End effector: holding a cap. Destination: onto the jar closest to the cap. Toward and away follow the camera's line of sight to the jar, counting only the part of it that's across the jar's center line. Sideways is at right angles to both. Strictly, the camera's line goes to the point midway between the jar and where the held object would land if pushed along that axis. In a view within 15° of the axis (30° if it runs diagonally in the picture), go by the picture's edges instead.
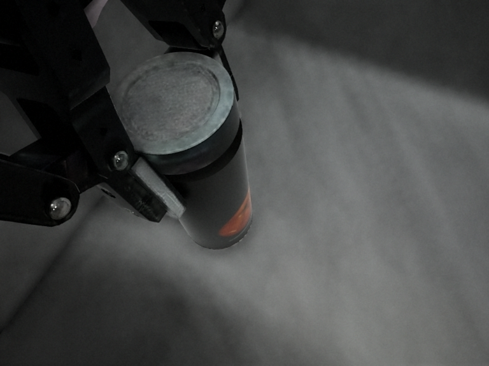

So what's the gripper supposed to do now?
Swing the cap's rear end 3.0 degrees right and 3.4 degrees closer to the camera, pivoting on its lower end. Move the cap 0.9 mm right and 1.5 mm farther from the camera. Then guide it straight on.
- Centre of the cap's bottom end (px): (181, 123)
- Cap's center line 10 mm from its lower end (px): (172, 103)
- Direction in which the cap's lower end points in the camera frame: [0.13, 0.46, 0.88]
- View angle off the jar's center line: 35.8 degrees
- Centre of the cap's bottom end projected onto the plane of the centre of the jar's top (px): (186, 136)
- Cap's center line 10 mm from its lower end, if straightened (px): (174, 104)
